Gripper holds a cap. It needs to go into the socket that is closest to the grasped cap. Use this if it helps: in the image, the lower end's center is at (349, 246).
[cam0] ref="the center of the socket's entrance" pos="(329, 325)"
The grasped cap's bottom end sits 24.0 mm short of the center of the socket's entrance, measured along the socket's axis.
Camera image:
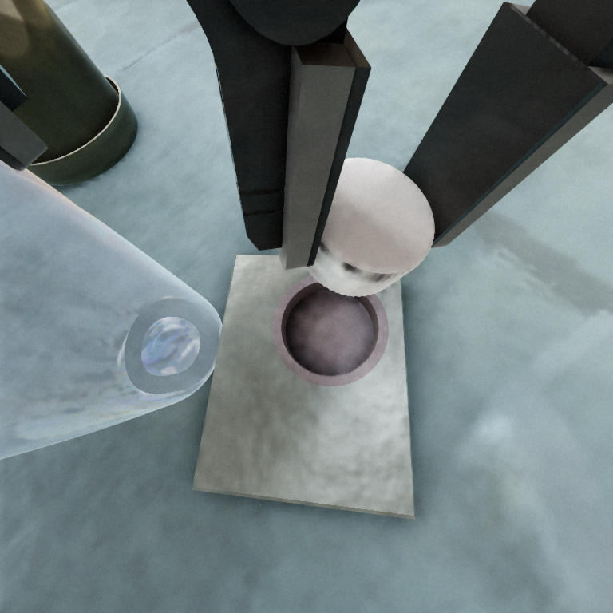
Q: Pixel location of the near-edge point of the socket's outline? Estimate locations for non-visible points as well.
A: (322, 375)
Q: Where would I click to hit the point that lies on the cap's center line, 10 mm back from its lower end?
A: (363, 226)
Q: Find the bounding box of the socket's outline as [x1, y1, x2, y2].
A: [281, 280, 378, 375]
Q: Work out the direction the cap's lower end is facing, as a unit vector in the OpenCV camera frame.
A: [-0.17, 0.27, 0.95]
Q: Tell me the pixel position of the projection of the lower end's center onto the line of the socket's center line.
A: (330, 305)
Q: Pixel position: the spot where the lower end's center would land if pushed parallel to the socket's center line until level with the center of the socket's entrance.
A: (343, 280)
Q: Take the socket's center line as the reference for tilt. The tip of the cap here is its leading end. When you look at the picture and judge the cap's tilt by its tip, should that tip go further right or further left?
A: The tip should go further right.
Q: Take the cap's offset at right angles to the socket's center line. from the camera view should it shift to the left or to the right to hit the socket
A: to the left
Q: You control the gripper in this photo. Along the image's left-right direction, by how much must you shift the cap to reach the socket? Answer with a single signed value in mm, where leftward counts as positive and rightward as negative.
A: +3.3 mm
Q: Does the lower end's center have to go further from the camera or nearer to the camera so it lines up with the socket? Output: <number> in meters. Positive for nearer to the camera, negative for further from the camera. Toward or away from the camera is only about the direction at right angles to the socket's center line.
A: 0.0189
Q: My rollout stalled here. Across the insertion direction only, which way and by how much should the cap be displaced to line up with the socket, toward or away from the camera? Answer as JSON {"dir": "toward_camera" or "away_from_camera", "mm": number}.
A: {"dir": "toward_camera", "mm": 18.9}
